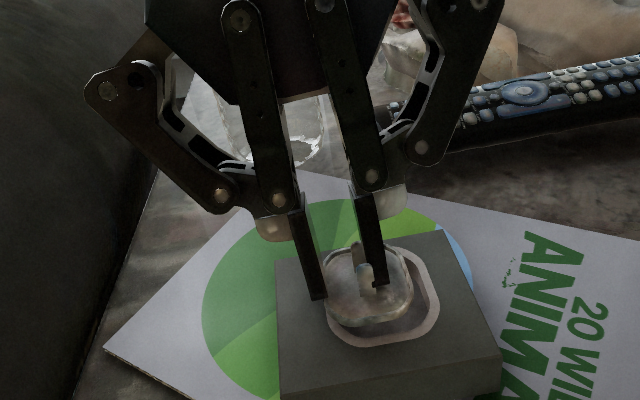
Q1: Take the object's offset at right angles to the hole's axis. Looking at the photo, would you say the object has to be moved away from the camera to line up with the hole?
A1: Yes
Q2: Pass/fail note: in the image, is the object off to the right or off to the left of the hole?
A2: Off to the left
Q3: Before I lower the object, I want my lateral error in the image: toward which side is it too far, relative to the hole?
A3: The left.
